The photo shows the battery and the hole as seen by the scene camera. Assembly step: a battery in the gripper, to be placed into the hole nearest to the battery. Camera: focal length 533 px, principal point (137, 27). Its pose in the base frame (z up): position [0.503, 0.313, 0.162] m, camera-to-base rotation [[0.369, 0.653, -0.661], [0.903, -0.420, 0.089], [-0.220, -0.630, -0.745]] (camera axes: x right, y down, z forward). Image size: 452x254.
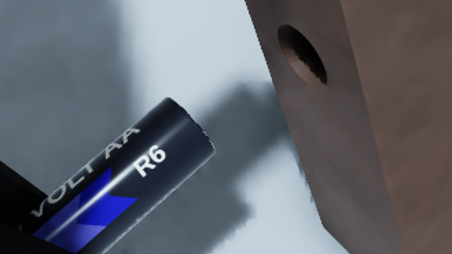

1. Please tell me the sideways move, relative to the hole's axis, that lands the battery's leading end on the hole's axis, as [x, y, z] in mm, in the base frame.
[0.2, 0.0, 0.2]
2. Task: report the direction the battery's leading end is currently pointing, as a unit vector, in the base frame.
[-0.24, 0.97, 0.08]
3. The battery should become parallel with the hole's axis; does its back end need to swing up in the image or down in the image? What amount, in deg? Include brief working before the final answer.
Leading end at (192, 123)
30 mm back along its center line: (68, 231)
If it were straight, that would be at (53, 208)
The difference has a component of 27.2 px down in the image
At about 5.66 px/mm, that's 27.2 / 5.66 = 4.8 mm
Its back end leans asin(4.8 / 30) = 9° that way, so its leading end points up in the image
Answer: 9° up
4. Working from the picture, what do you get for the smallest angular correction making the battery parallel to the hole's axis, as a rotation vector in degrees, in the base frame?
[-5, -1, -8]
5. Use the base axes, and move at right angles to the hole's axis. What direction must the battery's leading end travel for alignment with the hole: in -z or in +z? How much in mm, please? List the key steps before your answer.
Move down in the image ≈ 0.1 mm, along [0.87, 0.10, -0.49]
Move away from the camera ≈ -0.3 mm, along [-0.48, -0.05, -0.87]
z: 0.1 × -0.49 + -0.3 × -0.87 = 0.2 mm
Answer: 0.2 mm +z
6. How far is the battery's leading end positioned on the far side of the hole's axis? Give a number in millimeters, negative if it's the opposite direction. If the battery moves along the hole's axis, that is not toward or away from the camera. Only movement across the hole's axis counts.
0.3
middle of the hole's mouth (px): (301, 56)
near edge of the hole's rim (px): (314, 48)
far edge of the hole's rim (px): (289, 63)
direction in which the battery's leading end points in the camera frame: [0.76, -0.62, 0.18]
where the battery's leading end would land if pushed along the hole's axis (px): (300, 56)
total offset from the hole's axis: 0.3 mm
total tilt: 9°
